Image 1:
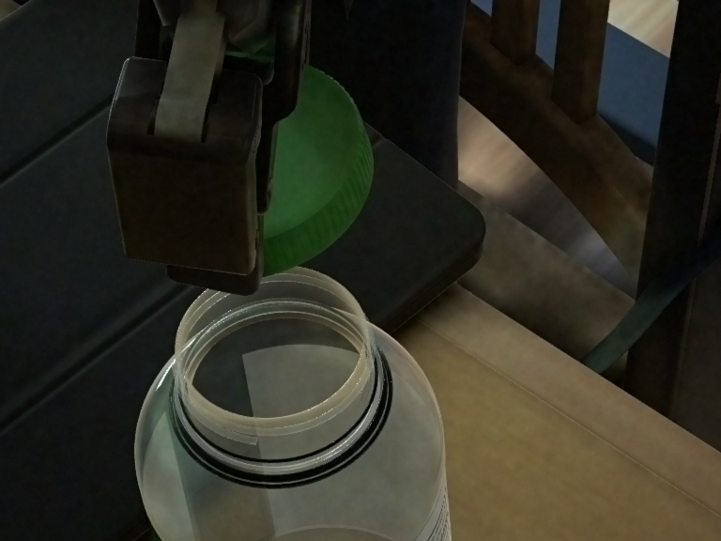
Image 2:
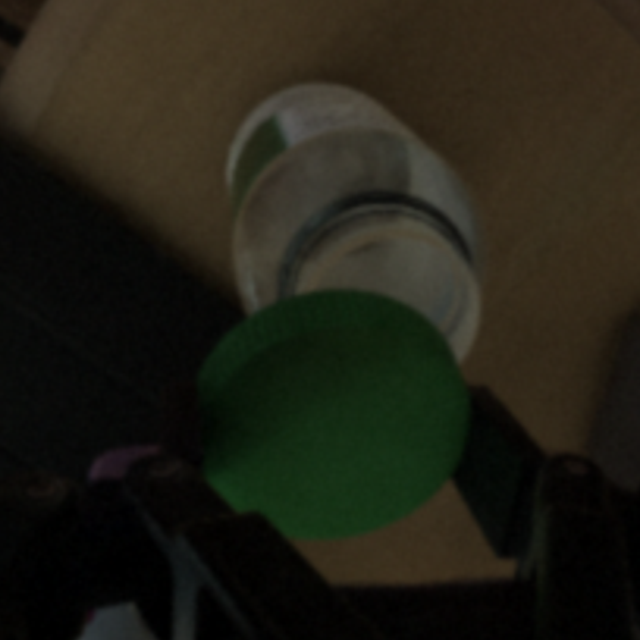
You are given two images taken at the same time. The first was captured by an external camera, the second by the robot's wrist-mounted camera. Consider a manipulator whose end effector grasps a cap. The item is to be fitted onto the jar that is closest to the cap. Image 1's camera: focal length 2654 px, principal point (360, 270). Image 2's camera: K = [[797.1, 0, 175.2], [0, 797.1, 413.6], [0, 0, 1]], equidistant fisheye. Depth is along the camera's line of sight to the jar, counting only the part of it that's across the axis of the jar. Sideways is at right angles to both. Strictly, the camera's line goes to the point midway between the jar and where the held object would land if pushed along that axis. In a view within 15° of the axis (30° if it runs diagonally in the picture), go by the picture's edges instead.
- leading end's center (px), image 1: (250, 179)
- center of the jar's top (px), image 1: (271, 341)
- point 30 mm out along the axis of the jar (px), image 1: (258, 265)
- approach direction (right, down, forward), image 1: [0.07, 0.61, 0.79]
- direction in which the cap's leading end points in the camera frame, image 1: [0.18, 0.59, 0.79]
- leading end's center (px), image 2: (328, 409)
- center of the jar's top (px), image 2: (392, 321)
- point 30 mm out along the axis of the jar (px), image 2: (419, 378)
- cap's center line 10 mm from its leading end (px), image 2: (335, 439)
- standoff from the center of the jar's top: 36 mm
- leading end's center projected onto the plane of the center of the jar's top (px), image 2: (310, 336)
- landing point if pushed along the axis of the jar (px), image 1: (265, 271)

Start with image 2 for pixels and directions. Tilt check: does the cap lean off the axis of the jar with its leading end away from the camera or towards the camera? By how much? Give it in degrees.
6° towards

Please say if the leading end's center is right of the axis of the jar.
no

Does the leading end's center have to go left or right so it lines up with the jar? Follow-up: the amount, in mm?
21 mm right

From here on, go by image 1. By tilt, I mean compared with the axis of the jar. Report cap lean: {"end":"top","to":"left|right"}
{"end":"top","to":"left"}

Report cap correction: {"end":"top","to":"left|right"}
{"end":"top","to":"right"}
